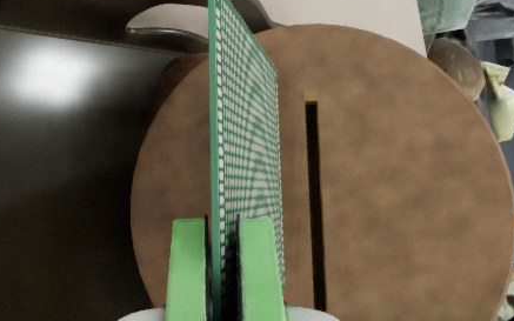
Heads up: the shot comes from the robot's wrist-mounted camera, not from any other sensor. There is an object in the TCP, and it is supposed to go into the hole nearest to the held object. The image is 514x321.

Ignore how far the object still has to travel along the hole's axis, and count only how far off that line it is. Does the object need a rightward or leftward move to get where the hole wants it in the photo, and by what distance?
Rightward, 13.7 mm

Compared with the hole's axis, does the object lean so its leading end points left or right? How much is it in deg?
5° right

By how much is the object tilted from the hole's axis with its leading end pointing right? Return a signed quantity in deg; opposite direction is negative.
5

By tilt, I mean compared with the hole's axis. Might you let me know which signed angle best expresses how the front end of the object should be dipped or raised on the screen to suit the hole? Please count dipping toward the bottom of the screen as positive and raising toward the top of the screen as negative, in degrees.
-2°

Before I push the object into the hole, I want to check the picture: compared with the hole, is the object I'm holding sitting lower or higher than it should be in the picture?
higher

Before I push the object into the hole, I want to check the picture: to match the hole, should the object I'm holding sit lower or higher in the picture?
lower
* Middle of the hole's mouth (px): (316, 210)
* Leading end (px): (278, 174)
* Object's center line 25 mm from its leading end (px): (270, 173)
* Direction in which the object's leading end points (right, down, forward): [0.23, 0.21, 0.95]

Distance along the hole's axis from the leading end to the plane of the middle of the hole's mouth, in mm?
Hard to tell from nearly end-on: roughly 0 to 22 mm. A side view would help.
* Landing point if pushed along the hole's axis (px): (279, 174)
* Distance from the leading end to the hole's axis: 19.1 mm
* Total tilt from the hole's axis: 6°
